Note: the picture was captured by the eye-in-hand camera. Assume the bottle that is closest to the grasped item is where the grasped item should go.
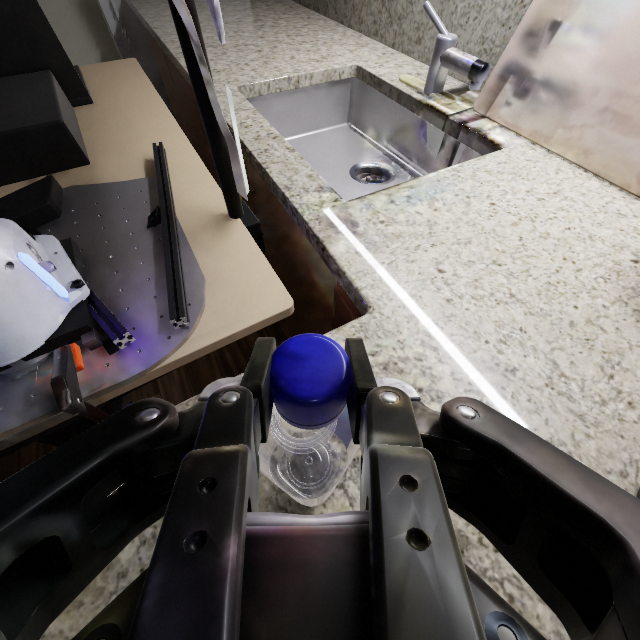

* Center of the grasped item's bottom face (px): (310, 392)
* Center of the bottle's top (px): (300, 398)
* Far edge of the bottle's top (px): (297, 372)
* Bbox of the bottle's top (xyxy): [271, 372, 329, 428]
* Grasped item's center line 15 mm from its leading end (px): (309, 374)
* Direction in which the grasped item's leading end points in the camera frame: [0.00, 0.64, 0.77]
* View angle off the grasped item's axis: 26 deg
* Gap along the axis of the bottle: 8 mm
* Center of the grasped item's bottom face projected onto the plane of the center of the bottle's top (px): (311, 399)
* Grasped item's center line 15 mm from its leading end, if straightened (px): (310, 378)
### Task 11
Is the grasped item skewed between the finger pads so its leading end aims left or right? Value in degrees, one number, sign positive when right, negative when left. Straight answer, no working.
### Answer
1
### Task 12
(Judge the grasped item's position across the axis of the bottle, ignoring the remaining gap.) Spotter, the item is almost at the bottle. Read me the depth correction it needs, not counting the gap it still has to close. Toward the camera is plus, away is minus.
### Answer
-1 mm
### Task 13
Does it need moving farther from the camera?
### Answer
Yes.
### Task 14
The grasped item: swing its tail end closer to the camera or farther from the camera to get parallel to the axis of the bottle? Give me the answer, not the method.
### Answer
Closer
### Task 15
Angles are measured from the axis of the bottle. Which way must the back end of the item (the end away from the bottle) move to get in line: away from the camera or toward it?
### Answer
Toward it
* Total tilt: 6 deg
